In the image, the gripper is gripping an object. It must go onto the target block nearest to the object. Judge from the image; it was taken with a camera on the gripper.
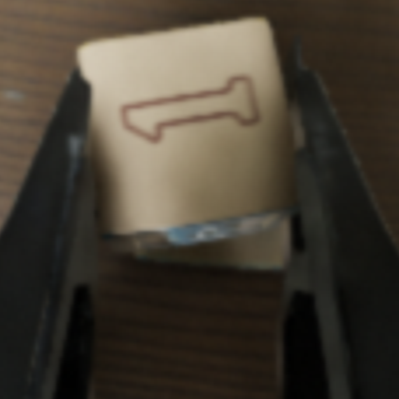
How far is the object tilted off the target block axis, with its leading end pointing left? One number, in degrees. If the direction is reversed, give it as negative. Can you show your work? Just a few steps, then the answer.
Leading end at (185, 163)
20 mm back along its center line: (188, 138)
If it were straight, that would be at (189, 151)
The difference has a component of 0.5 px left
At about 6.32 px/mm, that's 0.5 / 6.32 = 0.1 mm
Its tail end leans asin(0.1 / 20) = 0° that way
So: 0

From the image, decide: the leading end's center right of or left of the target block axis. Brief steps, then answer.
Leading end at (185, 163), target block at (218, 189)
Gap along the axis ≈ 6.4 mm
Pushed straight on, it lands at (184, 167)
Its miss has a component of 33.3 px left
Scale that way ≈ 5.12 px/mm
Offset = 33.3 / 5.12 = 6.5 mm
So: left

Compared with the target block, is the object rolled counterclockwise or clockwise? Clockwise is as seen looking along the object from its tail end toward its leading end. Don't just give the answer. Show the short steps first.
Across its leading end, its midline runs from (106, 175) to (263, 151)
Matched to the target block, that would run from (106, 155) to (264, 170)
So it's rolled about 15° counterclockwise
So: counterclockwise

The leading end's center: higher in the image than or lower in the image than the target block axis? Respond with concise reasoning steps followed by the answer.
Leading end at (185, 163), target block at (218, 189)
Gap along the axis ≈ 6.4 mm
Pushed straight on, it lands at (184, 167)
Its miss has a component of 23.4 px up in the image
Scale that way ≈ 5.03 px/mm
Offset = 23.4 / 5.03 = 4.7 mm
So: higher

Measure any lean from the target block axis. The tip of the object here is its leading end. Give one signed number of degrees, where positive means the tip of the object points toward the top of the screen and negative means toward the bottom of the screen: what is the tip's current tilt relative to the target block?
-6

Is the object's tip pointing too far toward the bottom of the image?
Yes

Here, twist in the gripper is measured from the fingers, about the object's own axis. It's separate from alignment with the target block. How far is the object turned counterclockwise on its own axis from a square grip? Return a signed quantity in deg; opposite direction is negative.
10
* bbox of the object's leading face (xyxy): [97, 77, 278, 254]
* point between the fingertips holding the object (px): (193, 87)
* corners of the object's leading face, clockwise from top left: (97, 99), (248, 77), (278, 228), (117, 254)
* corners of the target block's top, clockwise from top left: (153, 107), (295, 119), (283, 271), (136, 259)
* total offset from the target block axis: 8.0 mm
